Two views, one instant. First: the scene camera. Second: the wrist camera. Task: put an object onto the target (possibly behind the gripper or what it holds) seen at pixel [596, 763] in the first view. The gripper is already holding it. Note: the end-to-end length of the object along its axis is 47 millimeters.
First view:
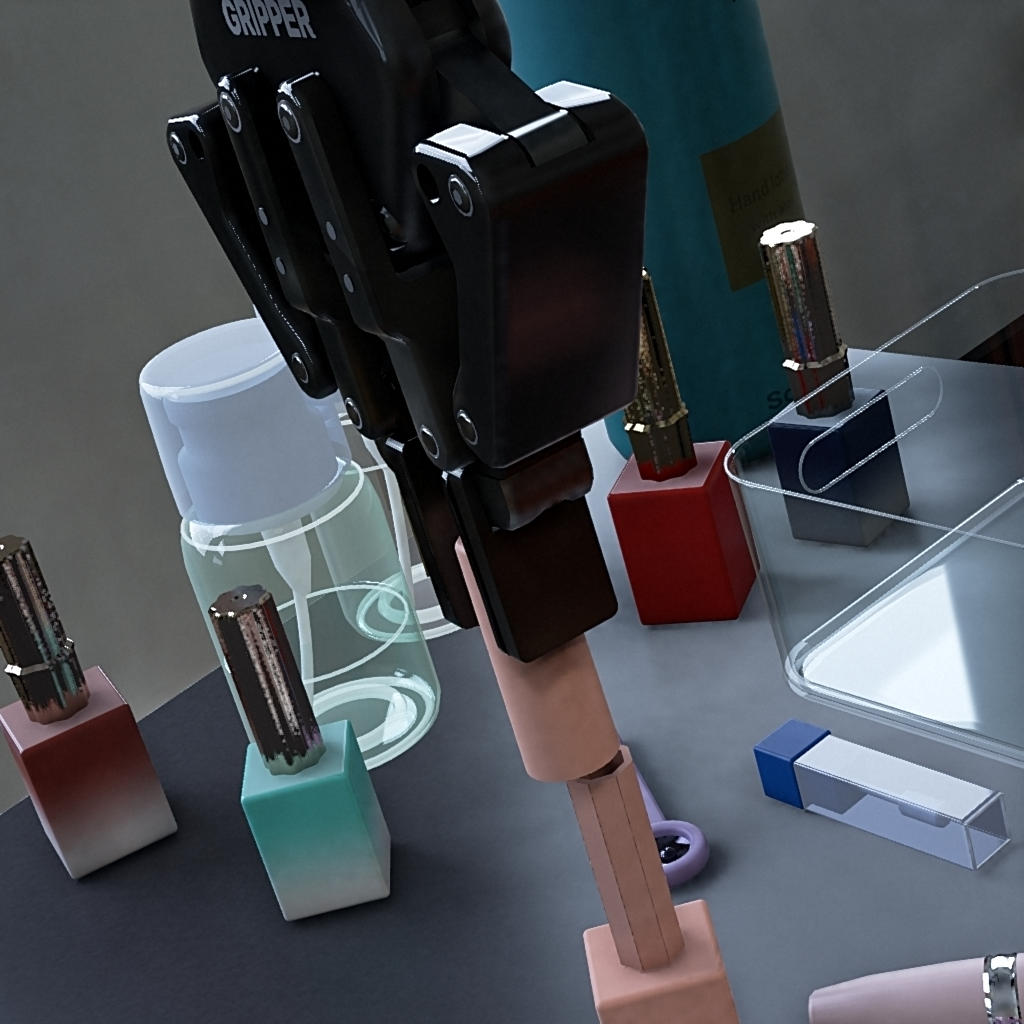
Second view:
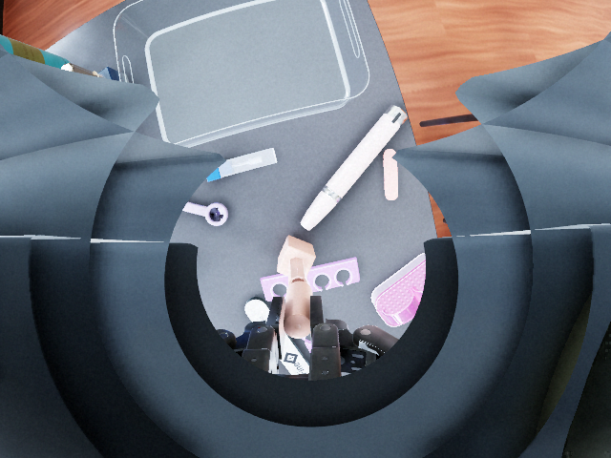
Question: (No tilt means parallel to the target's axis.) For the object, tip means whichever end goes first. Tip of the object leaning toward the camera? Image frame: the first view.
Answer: Yes

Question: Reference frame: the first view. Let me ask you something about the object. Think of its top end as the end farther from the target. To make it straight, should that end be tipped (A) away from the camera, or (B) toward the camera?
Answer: B

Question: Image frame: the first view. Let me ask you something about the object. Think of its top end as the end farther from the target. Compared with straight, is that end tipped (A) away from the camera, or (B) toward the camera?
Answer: A

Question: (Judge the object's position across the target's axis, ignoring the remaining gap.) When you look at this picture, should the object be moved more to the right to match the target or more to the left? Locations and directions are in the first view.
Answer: right

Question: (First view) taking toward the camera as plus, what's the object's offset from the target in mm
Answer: +2.3 mm
